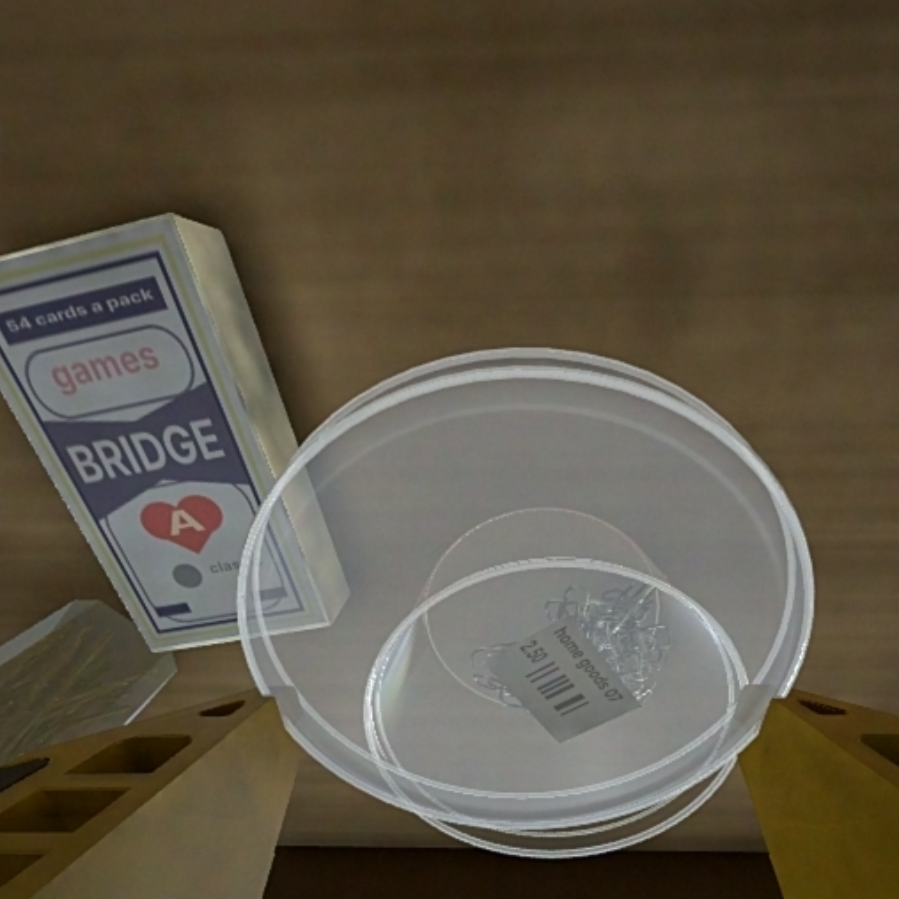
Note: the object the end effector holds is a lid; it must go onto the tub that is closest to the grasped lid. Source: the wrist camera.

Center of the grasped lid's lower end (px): [518, 630]
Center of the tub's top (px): [553, 734]
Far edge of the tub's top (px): [561, 859]
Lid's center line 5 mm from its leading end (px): [519, 648]
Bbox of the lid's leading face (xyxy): [253, 349, 793, 795]
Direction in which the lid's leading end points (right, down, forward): [0.03, -0.50, 0.87]
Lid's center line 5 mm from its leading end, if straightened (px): [519, 646]
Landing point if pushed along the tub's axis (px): [518, 605]

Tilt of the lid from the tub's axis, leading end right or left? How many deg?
0°

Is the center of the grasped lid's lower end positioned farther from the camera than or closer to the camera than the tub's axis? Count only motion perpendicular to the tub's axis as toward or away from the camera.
Closer

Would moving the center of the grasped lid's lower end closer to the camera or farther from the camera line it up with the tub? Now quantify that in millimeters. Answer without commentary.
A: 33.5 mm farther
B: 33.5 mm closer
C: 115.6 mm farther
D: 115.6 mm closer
A

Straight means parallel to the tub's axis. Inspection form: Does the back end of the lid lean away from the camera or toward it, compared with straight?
The back end leans 5° away from the camera.
